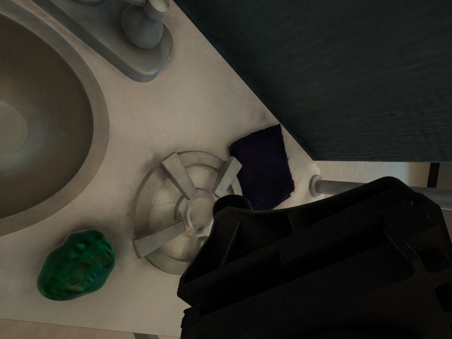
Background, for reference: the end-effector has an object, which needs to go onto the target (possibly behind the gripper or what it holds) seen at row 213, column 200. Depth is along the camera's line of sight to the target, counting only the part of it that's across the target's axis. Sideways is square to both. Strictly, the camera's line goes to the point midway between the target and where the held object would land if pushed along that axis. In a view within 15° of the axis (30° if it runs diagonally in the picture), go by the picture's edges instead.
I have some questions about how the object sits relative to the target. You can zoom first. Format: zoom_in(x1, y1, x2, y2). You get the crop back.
zoom_in(160, 160, 260, 260)
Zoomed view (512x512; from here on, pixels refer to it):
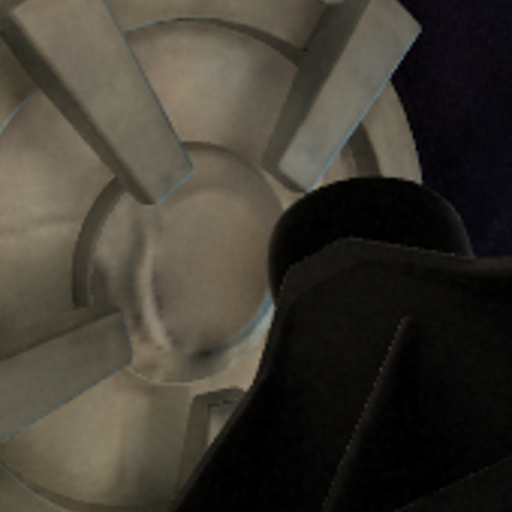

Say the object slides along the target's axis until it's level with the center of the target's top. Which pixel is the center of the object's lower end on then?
(233, 202)

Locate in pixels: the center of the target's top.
(208, 271)

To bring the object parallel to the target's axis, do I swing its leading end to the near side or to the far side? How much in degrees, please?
near side, 19°

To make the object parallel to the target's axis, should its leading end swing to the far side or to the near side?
near side

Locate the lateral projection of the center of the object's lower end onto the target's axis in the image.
(337, 317)

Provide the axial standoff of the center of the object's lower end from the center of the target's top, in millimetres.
43.4 mm

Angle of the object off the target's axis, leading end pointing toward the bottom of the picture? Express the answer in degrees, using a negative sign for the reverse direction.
-39

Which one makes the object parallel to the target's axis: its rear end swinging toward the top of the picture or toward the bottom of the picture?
up

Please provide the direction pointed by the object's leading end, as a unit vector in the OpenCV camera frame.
[-0.08, -0.52, 0.85]
